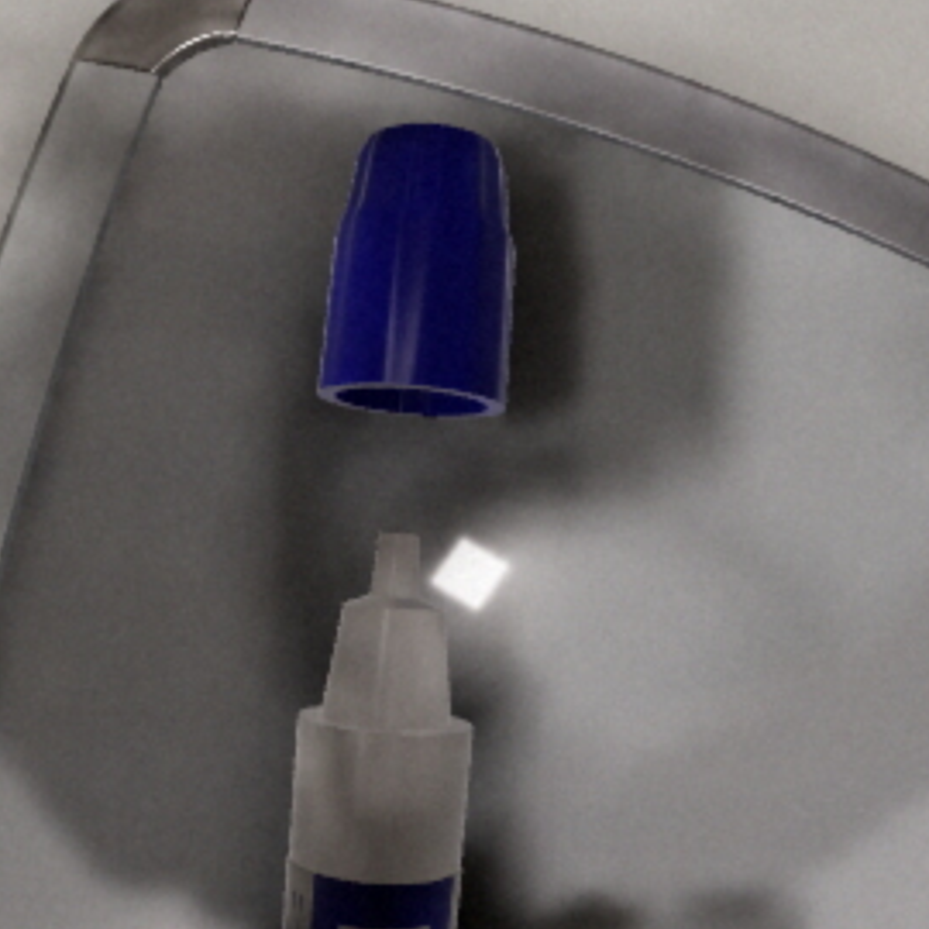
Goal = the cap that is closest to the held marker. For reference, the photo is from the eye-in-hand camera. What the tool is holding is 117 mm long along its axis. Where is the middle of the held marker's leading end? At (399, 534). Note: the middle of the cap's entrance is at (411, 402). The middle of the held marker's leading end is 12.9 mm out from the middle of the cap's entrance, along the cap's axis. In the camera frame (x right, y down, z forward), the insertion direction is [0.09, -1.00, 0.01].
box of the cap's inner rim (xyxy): [334, 386, 487, 415]
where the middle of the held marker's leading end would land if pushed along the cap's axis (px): (410, 405)
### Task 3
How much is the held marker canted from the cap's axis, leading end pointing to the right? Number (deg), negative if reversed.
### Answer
-1
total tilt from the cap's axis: 1 deg
